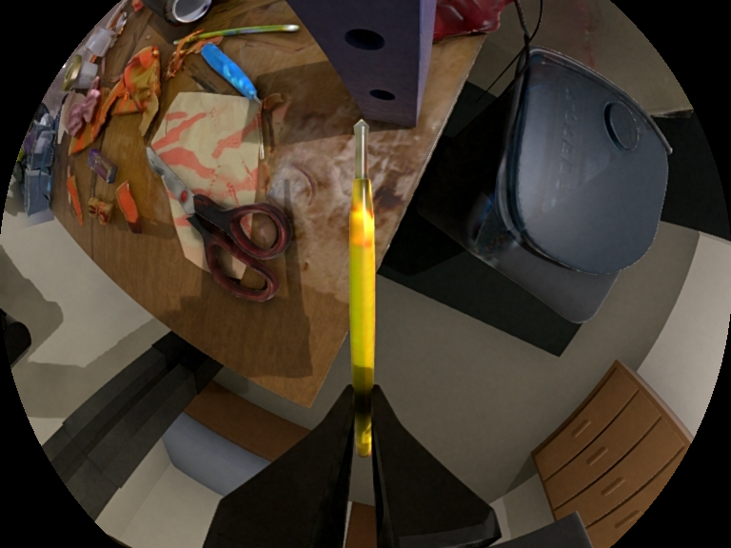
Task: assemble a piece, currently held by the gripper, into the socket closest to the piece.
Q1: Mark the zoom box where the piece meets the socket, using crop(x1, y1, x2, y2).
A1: crop(260, 10, 480, 230)
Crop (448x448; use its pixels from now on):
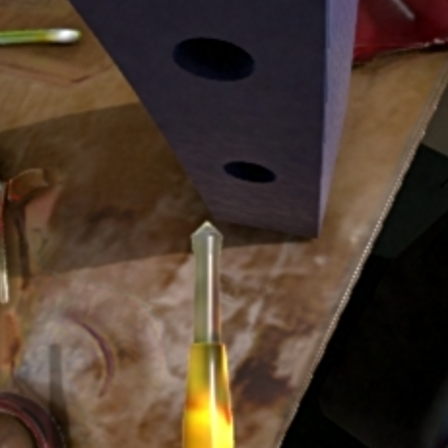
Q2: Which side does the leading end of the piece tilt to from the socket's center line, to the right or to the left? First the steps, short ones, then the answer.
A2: Leading end at [207, 221]
30 mm back along its center line: [207, 422]
If it were straight, that would be at [164, 418]
The difference has a component of 42.9 px to the right
At about 6.81 px/mm, that's 42.9 / 6.81 = 6.3 mm
Its back end leans asin(6.3 / 30) = 12° that way, so its leading end points to the left
So: Left
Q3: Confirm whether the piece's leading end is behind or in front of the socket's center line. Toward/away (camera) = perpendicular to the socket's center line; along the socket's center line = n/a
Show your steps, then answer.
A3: Leading end at [207, 221], socket at [213, 60]
Gap along the axis ≈ 26.2 mm
Pushed straight in, it lands at [243, 77]
Its miss has a component of 9.9 px away from the viewer
Scale that way ≈ 3.19 px/mm
Offset = 9.9 / 3.19 = 3.1 mm
So: Behind
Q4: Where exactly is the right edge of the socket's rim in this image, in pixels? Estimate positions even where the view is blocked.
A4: [255, 70]
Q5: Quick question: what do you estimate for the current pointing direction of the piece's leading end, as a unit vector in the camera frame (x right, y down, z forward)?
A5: [0.00, -0.94, -0.34]
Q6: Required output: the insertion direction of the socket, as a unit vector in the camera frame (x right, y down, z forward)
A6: [0.21, -0.92, -0.32]
